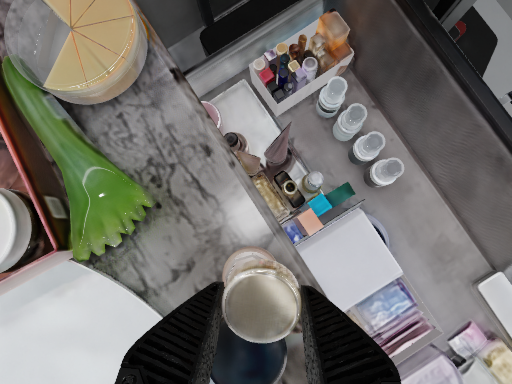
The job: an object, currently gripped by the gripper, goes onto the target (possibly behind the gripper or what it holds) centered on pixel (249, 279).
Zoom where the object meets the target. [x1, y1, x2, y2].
[180, 240, 300, 360]
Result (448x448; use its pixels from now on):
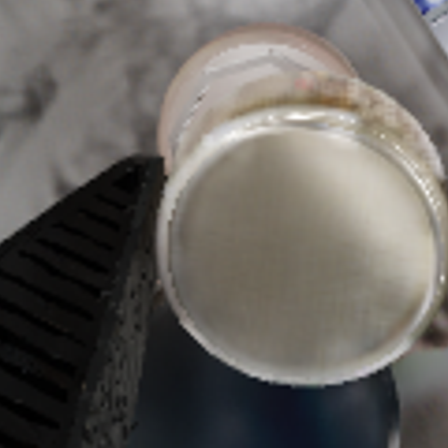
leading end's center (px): (307, 200)
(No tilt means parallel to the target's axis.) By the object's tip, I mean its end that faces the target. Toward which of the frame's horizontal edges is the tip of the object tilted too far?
Toward the top edge
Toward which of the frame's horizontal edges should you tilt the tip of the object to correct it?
Toward the bottom edge
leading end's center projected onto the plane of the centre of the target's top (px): (311, 152)
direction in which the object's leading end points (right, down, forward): [0.04, -0.17, 0.98]
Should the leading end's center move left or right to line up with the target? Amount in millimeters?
7.8 mm left
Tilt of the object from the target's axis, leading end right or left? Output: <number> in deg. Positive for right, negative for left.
0.5
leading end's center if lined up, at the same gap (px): (244, 195)
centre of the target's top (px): (260, 148)
